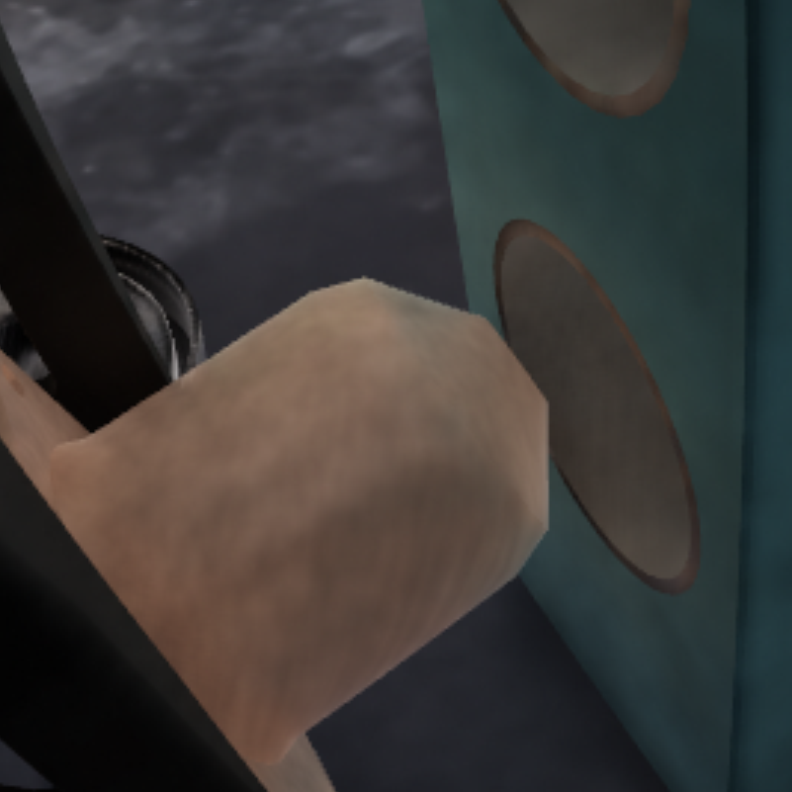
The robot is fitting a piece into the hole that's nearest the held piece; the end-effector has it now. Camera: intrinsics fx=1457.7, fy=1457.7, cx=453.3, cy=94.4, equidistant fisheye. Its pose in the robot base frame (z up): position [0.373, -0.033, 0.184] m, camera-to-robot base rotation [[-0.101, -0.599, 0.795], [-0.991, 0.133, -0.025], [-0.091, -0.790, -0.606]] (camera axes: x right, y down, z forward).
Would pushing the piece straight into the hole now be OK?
Not yet. Swing the piece's rear end 12° up in the image and 15° closer to the camera, pivoting on its leading end. Move the piece 7 mm down in the image. Then guide it straight in.
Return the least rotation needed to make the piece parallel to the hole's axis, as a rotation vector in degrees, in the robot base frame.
[18, 7, -1]
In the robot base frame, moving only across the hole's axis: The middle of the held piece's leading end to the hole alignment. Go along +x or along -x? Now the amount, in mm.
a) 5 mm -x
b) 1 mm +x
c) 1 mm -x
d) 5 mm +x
a
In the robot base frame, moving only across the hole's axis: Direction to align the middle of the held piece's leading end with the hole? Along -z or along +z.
-z
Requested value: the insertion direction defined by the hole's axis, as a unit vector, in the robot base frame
[0.35, -0.94, 0.00]
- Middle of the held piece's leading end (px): [516, 360]
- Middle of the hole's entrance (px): [589, 410]
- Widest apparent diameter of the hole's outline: 375 px
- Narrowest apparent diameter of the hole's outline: 115 px
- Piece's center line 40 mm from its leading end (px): [148, 616]
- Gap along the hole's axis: 4 mm
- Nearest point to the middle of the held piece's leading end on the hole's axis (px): [547, 429]
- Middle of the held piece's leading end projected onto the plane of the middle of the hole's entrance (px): [558, 341]
